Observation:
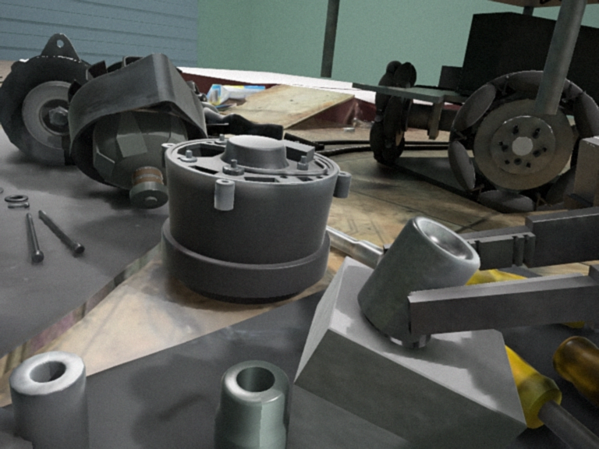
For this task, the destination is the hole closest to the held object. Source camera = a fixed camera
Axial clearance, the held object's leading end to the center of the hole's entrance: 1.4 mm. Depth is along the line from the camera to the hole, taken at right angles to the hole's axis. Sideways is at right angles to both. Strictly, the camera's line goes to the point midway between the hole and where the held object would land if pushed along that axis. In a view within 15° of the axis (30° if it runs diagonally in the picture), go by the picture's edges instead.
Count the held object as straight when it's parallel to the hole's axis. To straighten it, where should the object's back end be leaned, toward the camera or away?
It should be leaned toward the camera.
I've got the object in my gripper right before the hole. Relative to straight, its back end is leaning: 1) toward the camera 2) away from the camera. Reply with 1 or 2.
2
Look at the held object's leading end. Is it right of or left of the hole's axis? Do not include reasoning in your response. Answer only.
left
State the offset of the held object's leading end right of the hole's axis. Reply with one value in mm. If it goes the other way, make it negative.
-2
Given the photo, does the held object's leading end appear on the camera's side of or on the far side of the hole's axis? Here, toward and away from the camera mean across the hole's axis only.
camera's side
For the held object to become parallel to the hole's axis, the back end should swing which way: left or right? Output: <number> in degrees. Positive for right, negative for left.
-1
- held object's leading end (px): (389, 313)
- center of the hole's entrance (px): (395, 316)
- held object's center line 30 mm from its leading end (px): (437, 250)
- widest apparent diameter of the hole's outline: 82 px
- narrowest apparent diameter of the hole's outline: 43 px
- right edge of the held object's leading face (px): (421, 337)
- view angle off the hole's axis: 57 degrees
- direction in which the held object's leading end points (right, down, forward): [-0.45, 0.79, 0.42]
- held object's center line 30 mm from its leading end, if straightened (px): (434, 251)
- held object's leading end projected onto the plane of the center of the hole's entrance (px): (388, 316)
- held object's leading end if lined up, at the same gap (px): (397, 313)
